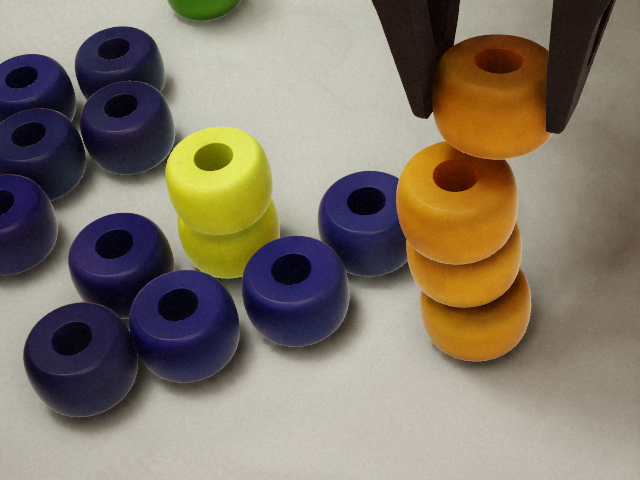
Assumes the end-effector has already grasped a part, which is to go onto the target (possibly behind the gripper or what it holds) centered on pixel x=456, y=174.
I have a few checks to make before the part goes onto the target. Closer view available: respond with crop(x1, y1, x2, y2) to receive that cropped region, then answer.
crop(350, 60, 640, 350)
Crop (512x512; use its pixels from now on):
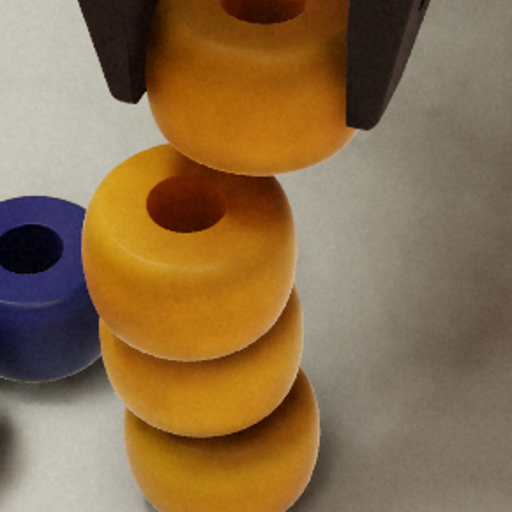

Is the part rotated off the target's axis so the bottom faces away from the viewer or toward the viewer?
toward

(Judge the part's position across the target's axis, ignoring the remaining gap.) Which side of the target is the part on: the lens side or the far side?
the far side

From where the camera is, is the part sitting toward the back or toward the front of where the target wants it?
back

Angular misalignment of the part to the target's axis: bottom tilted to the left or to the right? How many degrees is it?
3.4 deg left

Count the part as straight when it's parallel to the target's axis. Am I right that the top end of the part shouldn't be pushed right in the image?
Yes
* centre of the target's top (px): [187, 202]
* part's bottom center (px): [255, 124]
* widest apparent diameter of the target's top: 192 px
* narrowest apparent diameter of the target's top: 136 px
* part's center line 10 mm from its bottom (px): [259, 58]
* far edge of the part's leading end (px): [252, 69]
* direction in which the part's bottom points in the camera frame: [0.04, 0.77, 0.64]
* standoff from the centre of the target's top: 8.4 mm
